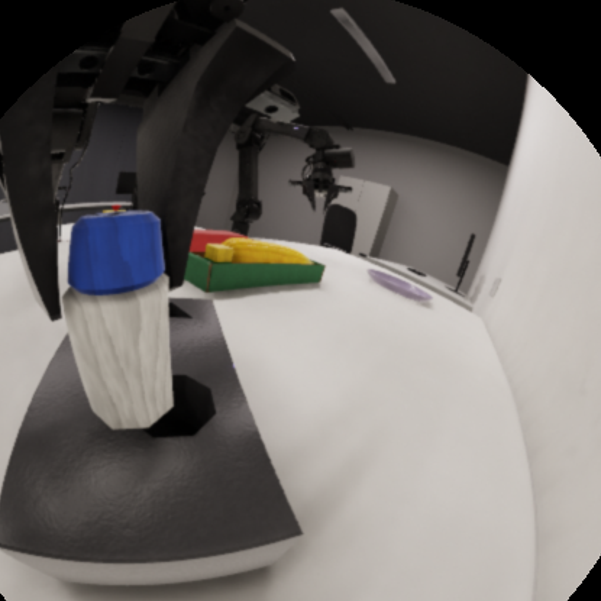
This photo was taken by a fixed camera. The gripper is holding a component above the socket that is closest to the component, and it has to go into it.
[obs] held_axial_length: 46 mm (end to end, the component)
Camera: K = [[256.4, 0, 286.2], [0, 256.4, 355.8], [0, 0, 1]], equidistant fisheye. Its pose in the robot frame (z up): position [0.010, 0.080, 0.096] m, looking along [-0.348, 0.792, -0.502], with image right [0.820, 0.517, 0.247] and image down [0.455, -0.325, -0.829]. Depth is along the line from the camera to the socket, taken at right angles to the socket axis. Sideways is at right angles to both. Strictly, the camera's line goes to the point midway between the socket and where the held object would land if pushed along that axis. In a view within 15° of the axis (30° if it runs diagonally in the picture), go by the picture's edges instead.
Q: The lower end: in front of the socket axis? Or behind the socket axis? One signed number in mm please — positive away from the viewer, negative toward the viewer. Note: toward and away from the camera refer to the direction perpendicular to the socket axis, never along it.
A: -6.9
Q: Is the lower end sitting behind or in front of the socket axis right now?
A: In front
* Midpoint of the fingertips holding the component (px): (116, 307)
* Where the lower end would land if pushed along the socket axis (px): (138, 421)
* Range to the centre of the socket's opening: 8.3 cm
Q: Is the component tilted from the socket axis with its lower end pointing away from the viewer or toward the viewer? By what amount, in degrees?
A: 0 deg
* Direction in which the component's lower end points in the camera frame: [-0.20, 0.82, 0.53]
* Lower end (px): (134, 400)
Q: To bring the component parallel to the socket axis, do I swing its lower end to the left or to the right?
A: Left
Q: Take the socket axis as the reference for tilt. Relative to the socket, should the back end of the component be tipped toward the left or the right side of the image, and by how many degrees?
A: Toward the right side, 3 degrees
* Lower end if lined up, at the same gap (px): (170, 381)
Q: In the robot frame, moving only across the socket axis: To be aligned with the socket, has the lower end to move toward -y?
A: No
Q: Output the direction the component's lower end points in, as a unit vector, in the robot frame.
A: [0.02, 0.05, -1.00]
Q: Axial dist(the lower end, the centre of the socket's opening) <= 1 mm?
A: No
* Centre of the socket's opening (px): (170, 402)
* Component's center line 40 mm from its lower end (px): (115, 244)
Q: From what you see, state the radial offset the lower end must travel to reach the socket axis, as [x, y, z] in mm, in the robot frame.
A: [-0.4, 13.0, 0.0]
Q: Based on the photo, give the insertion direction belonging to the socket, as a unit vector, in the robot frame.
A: [0.00, 0.00, -1.00]
